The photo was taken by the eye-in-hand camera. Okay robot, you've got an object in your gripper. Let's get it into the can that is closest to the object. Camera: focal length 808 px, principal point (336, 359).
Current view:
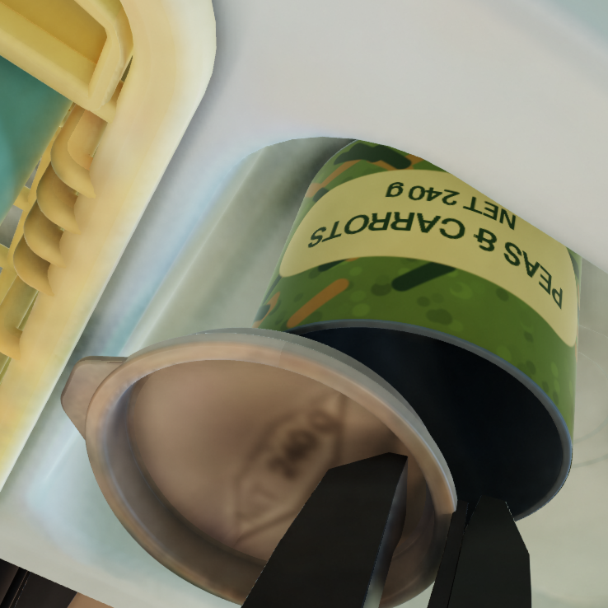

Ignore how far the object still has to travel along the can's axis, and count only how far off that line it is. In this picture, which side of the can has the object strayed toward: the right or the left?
It has strayed toward the left.
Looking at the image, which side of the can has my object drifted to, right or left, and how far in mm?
Left, 18.7 mm
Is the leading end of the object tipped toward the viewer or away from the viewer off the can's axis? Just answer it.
away
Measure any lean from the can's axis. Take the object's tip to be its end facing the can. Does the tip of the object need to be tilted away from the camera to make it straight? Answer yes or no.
no
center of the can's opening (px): (391, 443)
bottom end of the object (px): (279, 460)
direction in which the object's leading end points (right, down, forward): [0.23, -0.59, 0.78]
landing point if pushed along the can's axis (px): (291, 423)
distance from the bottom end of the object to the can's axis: 18.8 mm
